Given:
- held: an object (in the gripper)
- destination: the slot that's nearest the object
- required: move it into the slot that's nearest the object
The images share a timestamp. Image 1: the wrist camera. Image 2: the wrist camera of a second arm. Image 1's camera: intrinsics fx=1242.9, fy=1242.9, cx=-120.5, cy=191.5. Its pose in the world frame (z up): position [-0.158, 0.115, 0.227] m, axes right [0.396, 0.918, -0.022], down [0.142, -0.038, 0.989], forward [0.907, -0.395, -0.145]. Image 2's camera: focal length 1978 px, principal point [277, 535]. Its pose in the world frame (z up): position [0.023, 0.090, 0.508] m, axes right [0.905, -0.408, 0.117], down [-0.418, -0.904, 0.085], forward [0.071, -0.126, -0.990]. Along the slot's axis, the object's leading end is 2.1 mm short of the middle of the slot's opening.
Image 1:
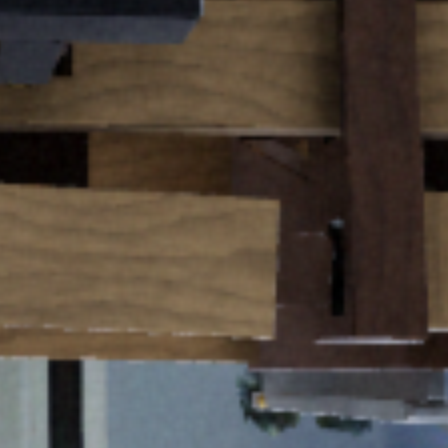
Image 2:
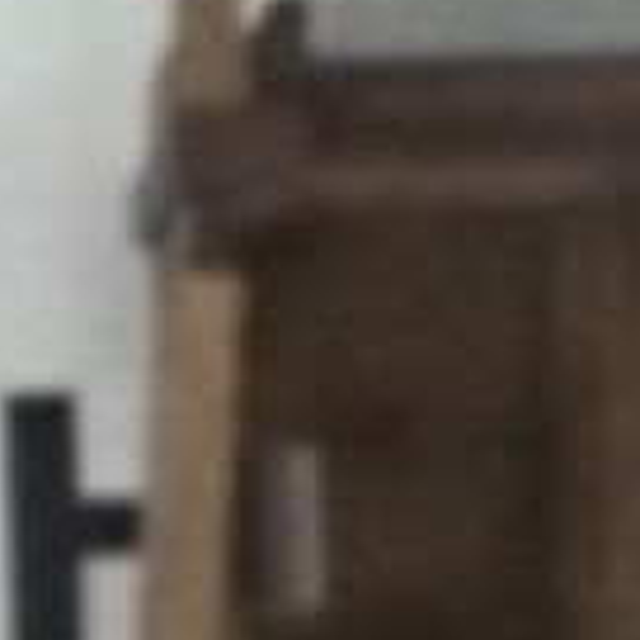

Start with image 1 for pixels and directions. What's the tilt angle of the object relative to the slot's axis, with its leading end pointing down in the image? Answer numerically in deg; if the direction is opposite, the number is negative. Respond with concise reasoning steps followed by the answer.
Leading end at [328, 271]
50 mm back along its center line: [22, 255]
If it were straight, that would be at [17, 264]
The difference has a component of 9.4 px up in the image
At about 6.23 px/mm, that's 9.4 / 6.23 = 1.5 mm
Its rear end leans asin(1.5 / 50) = 2° that way, so its leading end points down in the image
=> 2
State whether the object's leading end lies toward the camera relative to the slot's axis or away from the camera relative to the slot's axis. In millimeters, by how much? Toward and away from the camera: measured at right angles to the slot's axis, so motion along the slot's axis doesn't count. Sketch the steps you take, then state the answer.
Image 1: leading end at [328, 271], slot at [336, 267]
Image 2: leading end at [200, 207], slot at [215, 193]
Let g be the gap along the axis, d the offset away from image 1's camera, and s the offset downward in image 1
s ≈ 0.6 mm
In image 1 it looks 1.2 mm out along the axis: 0.95 g + 0.31 d = 1.2
In image 2 it looks -2.4 mm across the axis (right is positive): 0.98 d + 0.18 s = -2.4
Solving: g = 2.1 mm, d = -2.6 mm
=> toward, 2.6 mm
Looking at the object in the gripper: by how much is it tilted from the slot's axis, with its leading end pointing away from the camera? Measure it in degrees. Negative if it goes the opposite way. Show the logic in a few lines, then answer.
If it were straight, the object would be seen about 72° from end-on
It's seen about 66° from end-on
Its rear end leans 72 - 66 = 6° toward the camera, so its leading end points away from the camera
=> 6
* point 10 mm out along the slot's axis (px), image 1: [274, 266]
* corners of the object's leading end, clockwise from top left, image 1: [323, 236], [335, 236], [332, 307], [321, 305]
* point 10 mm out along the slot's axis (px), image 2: [219, 260]
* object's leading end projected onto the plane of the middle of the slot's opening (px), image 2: [199, 193]
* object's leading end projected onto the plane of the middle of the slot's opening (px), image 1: [341, 271]
